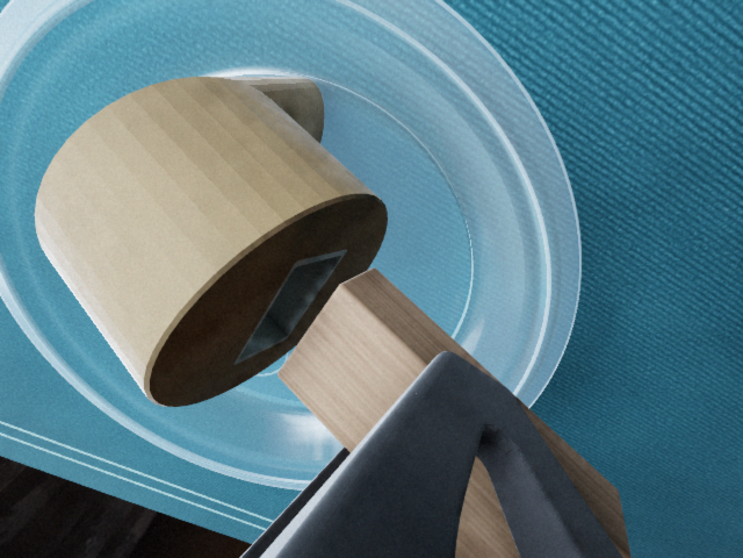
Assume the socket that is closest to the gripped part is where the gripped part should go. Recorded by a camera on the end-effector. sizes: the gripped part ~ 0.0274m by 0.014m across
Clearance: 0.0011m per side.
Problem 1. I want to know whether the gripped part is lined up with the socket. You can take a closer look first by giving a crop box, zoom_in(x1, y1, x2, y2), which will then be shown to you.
zoom_in(230, 128, 660, 558)
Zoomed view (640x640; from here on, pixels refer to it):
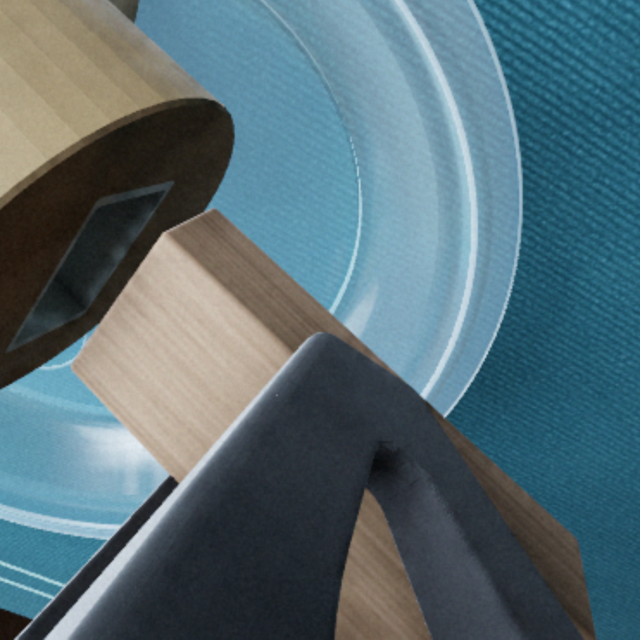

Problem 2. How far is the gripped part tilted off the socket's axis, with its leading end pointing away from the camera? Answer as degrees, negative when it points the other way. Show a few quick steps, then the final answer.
If it were straight, the gripped part would be seen about 76° from end-on
It's seen about 79° from end-on
Its rear end leans 79 - 76 = 3° further from the camera, so its leading end points nearer to the camera
Answer: -3

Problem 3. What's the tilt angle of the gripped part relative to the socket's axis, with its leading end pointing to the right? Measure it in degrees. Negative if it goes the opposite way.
-3

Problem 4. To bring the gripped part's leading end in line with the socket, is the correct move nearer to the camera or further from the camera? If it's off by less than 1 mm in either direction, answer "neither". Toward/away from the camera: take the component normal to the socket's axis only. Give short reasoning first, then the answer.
Leading end at (140, 287), socket at (89, 267)
Gap along the axis ≈ 9.3 mm
Pushed straight in, it lands at (97, 240)
Its miss has a component of 15.7 px nearer to the camera
Scale that way ≈ 2.3 px/mm
Offset = 15.7 / 2.3 = 6.8 mm
Answer: Further
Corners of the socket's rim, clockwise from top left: (97, 207), (167, 189), (84, 310), (12, 345)
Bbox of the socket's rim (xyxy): [12, 189, 167, 345]
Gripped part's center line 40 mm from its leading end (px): (364, 508)
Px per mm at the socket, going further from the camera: 2.1
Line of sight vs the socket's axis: 71 deg
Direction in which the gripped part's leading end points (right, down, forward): [-0.72, -0.67, 0.18]
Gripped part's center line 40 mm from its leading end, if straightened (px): (358, 523)
